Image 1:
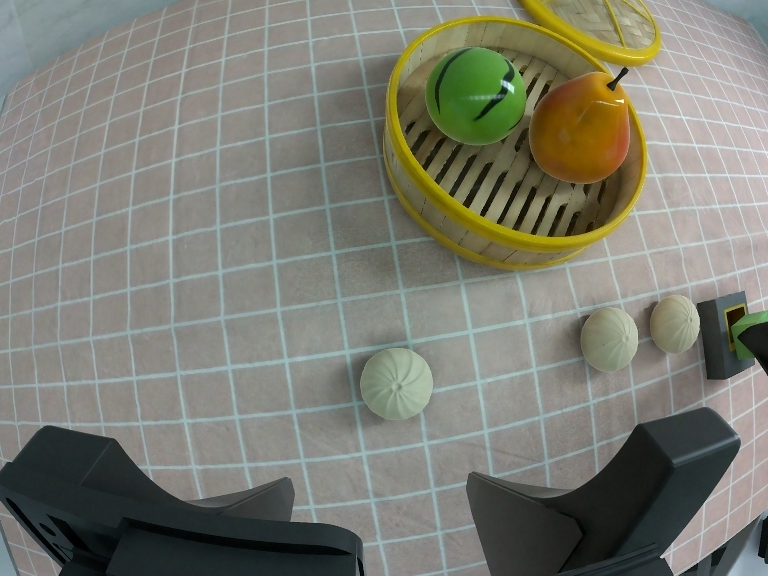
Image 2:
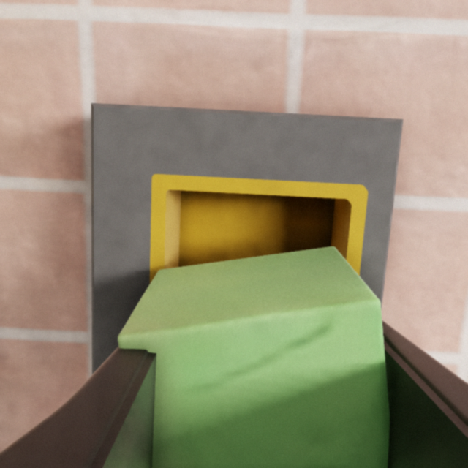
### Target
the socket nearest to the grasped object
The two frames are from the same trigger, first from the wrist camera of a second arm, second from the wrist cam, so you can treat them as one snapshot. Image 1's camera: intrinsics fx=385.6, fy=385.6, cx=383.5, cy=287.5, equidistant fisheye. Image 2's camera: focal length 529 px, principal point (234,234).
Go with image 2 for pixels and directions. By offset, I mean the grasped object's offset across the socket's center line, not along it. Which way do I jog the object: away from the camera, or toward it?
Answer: toward
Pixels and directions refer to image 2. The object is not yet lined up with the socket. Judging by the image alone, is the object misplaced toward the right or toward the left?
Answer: Toward the right
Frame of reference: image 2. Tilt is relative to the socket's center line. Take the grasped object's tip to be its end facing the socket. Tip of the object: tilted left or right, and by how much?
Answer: Left by 3°
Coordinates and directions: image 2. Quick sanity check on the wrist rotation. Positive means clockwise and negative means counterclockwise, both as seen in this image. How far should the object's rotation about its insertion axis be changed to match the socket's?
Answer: 11°
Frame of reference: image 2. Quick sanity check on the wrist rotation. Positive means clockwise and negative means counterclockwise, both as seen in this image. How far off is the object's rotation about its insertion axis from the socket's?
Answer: -11°
